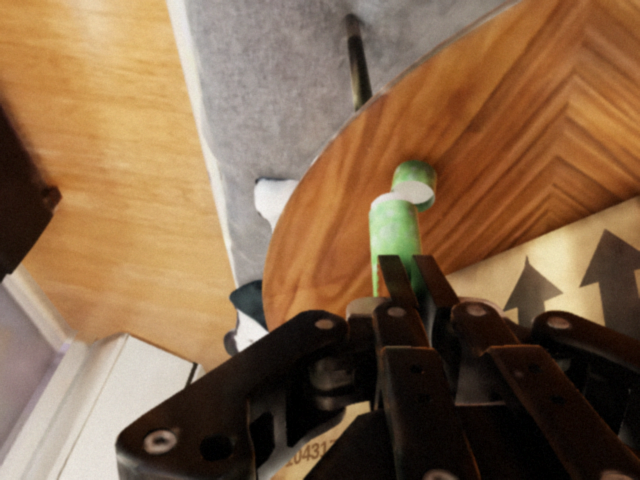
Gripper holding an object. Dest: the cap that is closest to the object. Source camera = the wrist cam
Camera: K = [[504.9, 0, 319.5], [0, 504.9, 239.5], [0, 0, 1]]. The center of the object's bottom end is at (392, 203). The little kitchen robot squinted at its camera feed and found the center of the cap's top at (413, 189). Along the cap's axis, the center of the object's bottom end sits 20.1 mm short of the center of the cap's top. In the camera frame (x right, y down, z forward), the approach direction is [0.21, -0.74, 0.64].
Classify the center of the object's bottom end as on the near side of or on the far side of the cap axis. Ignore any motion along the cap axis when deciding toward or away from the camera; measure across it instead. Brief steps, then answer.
Leading end at (392, 203), cap at (413, 189)
Gap along the axis ≈ 20.1 mm
Pushed straight on, it lands at (398, 168)
Its miss has a component of 18.7 px to the near side
Scale that way ≈ 1.84 px/mm
Offset = 18.7 / 1.84 = 10.2 mm
Answer: near side
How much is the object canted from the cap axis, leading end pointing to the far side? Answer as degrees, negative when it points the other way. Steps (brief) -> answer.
Leading end at (392, 203)
20 mm back along its center line: (396, 249)
If it were straight, that would be at (385, 242)
The difference has a component of 6.2 px to the far side
At about 1.83 px/mm, that's 6.2 / 1.83 = 3.4 mm
Its back end leans asin(3.4 / 20) = 10° that way, so its leading end points to the near side
Answer: -10
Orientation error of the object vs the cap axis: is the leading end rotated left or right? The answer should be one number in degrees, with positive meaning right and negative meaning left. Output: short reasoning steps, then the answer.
Leading end at (392, 203)
20 mm back along its center line: (396, 249)
If it were straight, that would be at (385, 242)
The difference has a component of 12.4 px right
At about 2.85 px/mm, that's 12.4 / 2.85 = 4.4 mm
Its back end leans asin(4.4 / 20) = 13° that way, so its leading end points left
Answer: -13
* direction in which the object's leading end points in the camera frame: [-0.01, -0.86, 0.51]
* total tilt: 16°
